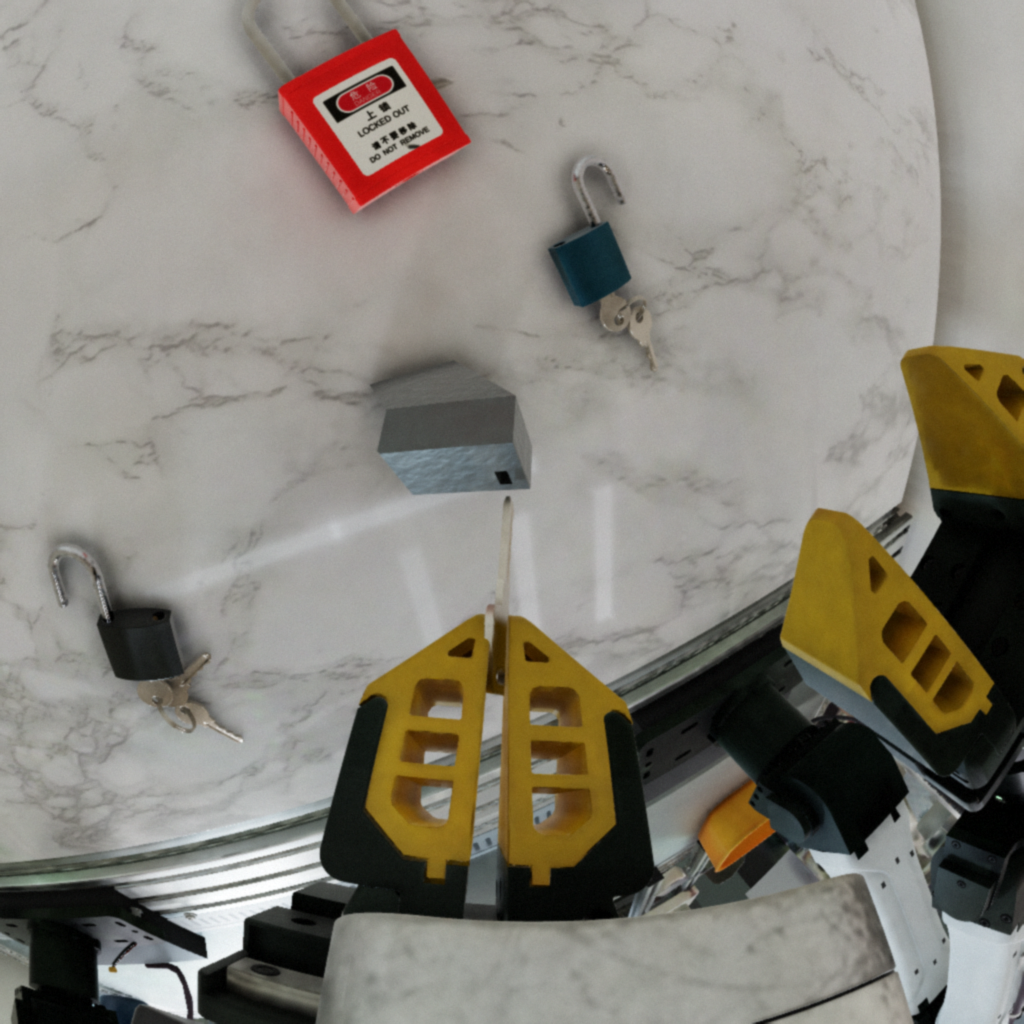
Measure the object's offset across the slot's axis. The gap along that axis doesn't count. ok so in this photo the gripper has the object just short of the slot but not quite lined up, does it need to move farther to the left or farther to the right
farther to the left

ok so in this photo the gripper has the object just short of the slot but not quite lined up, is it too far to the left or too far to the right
too far to the right

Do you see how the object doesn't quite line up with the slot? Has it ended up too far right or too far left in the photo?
It's ended up too far right.

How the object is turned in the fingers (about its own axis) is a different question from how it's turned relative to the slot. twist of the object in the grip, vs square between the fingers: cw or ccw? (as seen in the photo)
ccw

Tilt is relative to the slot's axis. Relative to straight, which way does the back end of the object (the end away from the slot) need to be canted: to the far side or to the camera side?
Camera side

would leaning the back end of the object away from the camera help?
no

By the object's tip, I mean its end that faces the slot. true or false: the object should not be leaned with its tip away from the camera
false

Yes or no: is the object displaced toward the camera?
No

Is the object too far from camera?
Yes

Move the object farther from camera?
No
